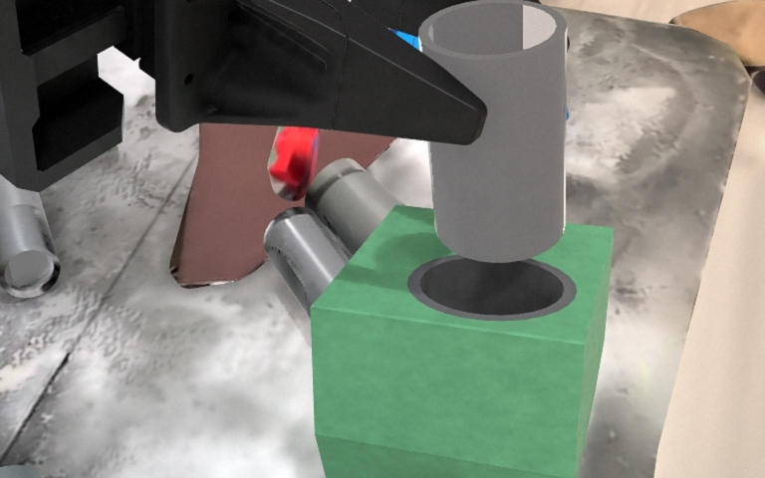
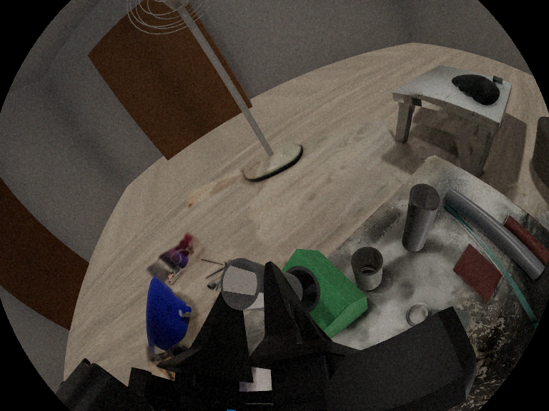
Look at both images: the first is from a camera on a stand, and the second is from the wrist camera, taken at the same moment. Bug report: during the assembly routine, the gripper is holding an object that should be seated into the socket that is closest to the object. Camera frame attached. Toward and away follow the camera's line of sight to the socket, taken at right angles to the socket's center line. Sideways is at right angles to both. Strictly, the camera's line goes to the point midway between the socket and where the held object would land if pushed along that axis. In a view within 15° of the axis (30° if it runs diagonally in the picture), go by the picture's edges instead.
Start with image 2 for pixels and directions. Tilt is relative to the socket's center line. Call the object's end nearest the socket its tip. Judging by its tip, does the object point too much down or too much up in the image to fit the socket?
down
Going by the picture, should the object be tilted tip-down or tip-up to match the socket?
tip-up
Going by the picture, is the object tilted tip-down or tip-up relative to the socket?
tip-down
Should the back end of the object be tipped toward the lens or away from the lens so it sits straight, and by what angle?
Away from the lens, 13°
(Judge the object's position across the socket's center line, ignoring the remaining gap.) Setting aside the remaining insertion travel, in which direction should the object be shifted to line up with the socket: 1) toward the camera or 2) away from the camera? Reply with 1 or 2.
1
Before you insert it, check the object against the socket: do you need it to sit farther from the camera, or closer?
Closer
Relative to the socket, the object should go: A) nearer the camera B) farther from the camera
A
